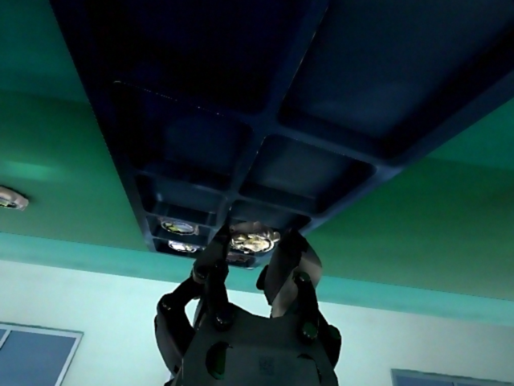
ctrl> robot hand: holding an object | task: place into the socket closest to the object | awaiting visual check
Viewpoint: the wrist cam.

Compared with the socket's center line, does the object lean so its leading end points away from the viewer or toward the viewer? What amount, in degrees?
7° away

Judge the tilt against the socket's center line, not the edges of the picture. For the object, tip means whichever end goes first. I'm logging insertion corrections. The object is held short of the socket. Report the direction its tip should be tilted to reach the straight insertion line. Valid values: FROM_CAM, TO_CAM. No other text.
TO_CAM
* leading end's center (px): (252, 232)
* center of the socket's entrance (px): (262, 223)
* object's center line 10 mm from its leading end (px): (251, 243)
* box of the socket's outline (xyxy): [220, 198, 314, 241]
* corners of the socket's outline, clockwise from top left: (235, 198), (314, 218), (282, 241), (220, 228)
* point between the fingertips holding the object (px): (250, 237)
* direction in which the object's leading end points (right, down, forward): [0.09, -0.77, 0.63]
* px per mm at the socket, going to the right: 1.2
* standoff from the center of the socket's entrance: 9.7 mm
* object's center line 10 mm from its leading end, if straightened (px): (251, 244)
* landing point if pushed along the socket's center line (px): (254, 222)
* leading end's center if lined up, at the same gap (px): (261, 234)
